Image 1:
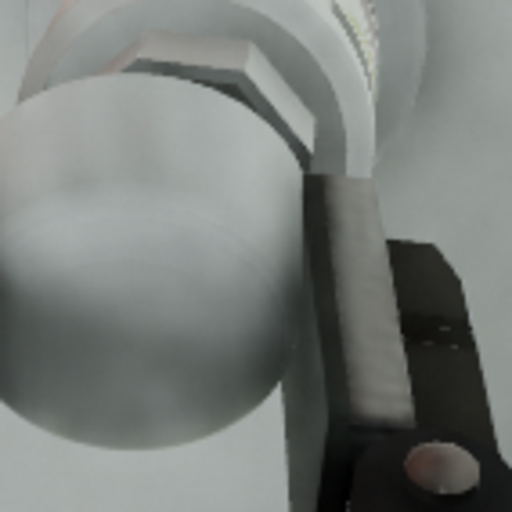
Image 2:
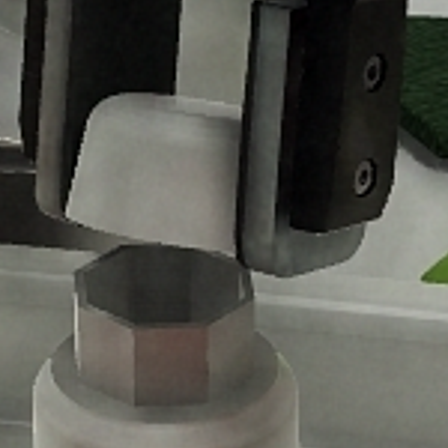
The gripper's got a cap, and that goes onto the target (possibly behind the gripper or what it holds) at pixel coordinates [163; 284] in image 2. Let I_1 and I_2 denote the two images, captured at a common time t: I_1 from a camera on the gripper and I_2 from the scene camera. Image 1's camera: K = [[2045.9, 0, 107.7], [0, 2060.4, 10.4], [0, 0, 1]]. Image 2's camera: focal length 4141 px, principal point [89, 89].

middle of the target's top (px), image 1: [177, 188]
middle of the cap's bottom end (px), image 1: [133, 217]
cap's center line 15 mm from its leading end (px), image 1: [128, 331]
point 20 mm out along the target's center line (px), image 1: [157, 259]
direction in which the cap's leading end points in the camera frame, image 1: [0.04, -0.56, 0.83]
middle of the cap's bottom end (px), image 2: [180, 230]
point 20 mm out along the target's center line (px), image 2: [161, 156]
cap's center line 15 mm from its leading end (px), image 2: [196, 123]
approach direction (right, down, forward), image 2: [0.02, 0.90, 0.44]
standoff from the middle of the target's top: 0.010 m
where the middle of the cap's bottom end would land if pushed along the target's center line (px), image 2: [181, 291]
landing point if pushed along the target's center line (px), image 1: [144, 185]
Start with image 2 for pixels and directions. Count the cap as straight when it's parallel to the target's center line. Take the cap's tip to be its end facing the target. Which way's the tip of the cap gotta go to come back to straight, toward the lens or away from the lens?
Away
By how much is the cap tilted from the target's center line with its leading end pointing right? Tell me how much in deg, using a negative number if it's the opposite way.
-9
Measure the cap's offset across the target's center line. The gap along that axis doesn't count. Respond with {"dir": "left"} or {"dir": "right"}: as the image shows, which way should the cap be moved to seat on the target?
{"dir": "left"}
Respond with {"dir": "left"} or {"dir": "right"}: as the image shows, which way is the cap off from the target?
{"dir": "right"}
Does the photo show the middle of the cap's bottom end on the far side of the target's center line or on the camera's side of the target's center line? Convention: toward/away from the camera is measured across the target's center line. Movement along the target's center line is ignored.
camera's side
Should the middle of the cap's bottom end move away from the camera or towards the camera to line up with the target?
away
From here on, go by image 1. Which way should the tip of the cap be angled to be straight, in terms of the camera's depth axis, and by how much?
Away from the camera, 20°
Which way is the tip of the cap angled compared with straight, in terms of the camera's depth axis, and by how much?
Toward the camera, 20°
